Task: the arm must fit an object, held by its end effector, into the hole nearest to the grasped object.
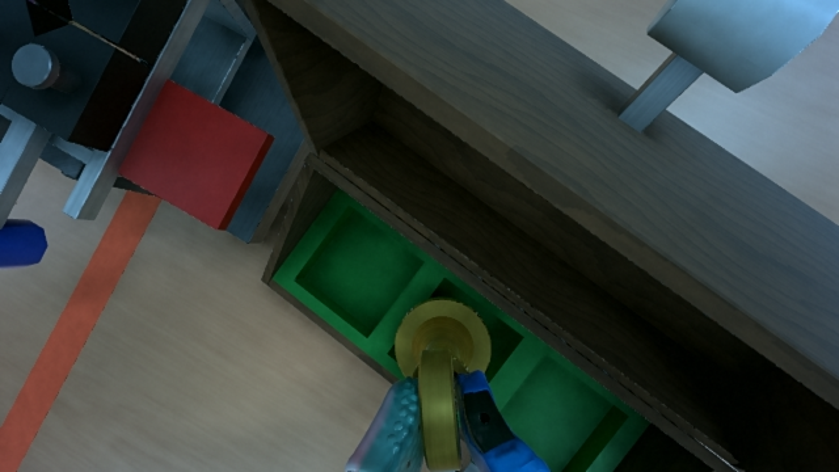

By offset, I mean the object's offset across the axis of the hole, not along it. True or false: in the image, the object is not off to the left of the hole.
False
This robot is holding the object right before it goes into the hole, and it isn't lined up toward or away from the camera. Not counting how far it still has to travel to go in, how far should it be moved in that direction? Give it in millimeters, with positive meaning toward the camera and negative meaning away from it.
-2.1 mm
